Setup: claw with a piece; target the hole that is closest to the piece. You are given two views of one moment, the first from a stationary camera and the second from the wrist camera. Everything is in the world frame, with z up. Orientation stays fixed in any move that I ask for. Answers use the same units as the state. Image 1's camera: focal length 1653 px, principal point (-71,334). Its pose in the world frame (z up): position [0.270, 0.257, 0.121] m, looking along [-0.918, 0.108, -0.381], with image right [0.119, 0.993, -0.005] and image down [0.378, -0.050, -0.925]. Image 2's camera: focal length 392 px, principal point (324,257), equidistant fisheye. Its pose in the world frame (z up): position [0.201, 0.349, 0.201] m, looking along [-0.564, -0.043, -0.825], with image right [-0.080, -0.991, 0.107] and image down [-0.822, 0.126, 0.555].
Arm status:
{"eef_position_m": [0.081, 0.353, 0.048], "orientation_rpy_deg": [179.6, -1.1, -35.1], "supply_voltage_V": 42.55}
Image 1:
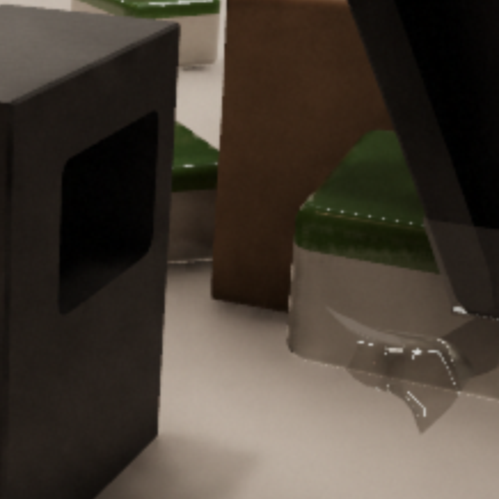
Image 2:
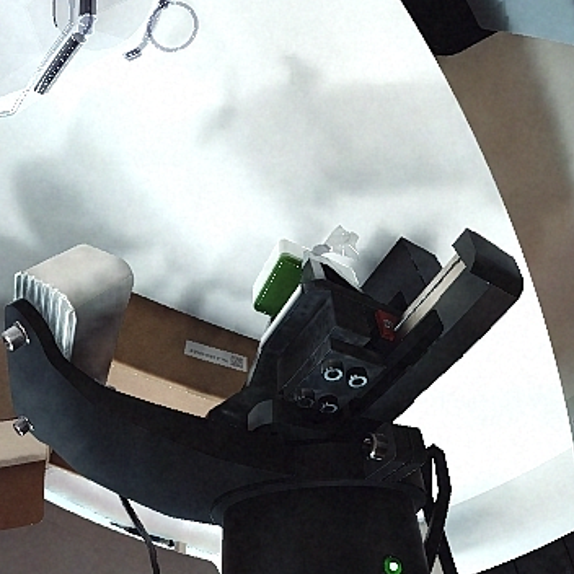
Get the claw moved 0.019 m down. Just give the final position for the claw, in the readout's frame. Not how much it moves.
[0.081, 0.353, 0.029]
